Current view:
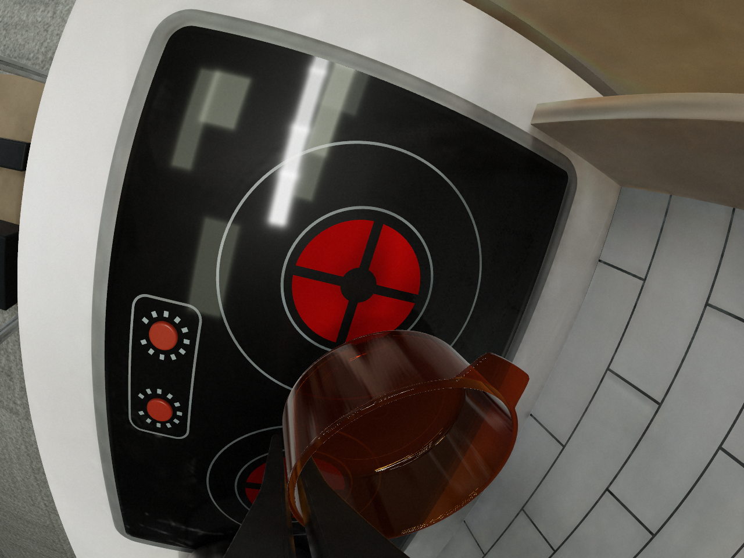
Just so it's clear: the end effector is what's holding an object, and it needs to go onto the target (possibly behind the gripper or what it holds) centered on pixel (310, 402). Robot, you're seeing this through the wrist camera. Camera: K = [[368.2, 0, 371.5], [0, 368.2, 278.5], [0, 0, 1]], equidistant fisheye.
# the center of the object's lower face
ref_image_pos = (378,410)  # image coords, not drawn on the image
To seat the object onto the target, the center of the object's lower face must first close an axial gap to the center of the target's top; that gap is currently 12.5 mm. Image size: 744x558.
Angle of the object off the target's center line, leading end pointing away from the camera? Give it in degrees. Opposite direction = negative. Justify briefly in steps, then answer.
Leading end at (378,410)
30 mm back along its center line: (404,462)
If it were straight, that would be at (401,458)
The difference has a component of 4.4 px farther from the camera
At about 1.77 px/mm, that's 4.4 / 1.77 = 2.5 mm
Its tail end leans asin(2.5 / 30) = 5° that way, so its leading end points closer to the camera
Answer: -5
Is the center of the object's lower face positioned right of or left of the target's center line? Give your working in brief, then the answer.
Leading end at (378,410), target at (310,402)
Gap along the axis ≈ 12.5 mm
Pushed straight on, it lands at (370,393)
Its miss has a component of 60.3 px right
Scale that way ≈ 2.28 px/mm
Offset = 60.3 / 2.28 = 26.4 mm
Answer: right
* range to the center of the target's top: 16.3 cm
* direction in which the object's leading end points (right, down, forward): [-0.29, -0.36, 0.89]
